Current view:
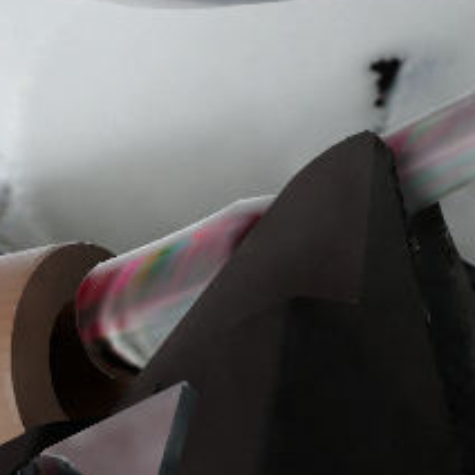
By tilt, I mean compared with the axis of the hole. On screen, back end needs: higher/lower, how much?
Lower, 13°

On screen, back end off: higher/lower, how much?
Higher, 13°

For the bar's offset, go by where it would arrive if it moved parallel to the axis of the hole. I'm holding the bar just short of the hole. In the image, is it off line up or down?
up
